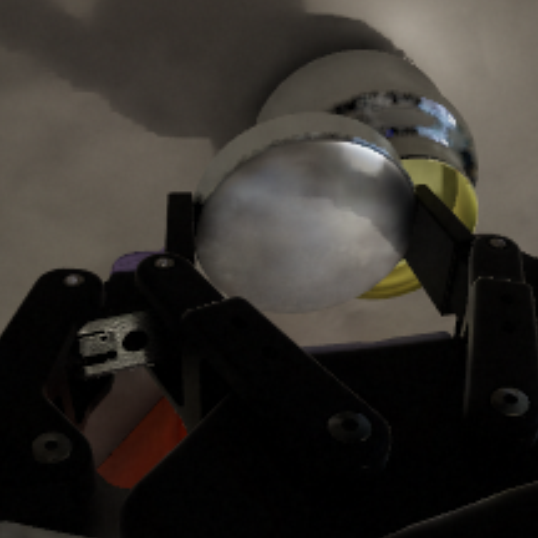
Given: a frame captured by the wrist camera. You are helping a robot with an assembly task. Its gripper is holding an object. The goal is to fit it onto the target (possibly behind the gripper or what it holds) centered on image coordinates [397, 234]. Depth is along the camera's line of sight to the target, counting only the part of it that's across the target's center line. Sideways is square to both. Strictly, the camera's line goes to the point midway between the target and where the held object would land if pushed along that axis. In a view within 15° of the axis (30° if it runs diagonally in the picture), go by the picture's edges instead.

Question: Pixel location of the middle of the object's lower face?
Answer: [302, 208]
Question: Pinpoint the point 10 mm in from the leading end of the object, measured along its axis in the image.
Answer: [308, 230]
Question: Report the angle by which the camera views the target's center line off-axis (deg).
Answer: 43
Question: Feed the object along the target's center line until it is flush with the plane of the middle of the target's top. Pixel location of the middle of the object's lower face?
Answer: [301, 206]
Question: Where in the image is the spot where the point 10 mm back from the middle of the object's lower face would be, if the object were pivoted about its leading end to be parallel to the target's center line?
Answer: [308, 229]
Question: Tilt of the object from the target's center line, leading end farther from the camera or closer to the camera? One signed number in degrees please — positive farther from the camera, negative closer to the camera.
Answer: -1
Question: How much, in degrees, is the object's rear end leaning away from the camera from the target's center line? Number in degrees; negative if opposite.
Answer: +1
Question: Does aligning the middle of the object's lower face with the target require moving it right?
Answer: yes
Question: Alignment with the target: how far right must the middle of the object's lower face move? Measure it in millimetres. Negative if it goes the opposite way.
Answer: +23.7
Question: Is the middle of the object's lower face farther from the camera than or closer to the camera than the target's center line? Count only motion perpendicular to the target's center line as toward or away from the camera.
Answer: closer
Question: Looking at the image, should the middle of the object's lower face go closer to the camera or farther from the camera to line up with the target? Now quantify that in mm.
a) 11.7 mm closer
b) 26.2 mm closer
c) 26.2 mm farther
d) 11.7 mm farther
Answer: c
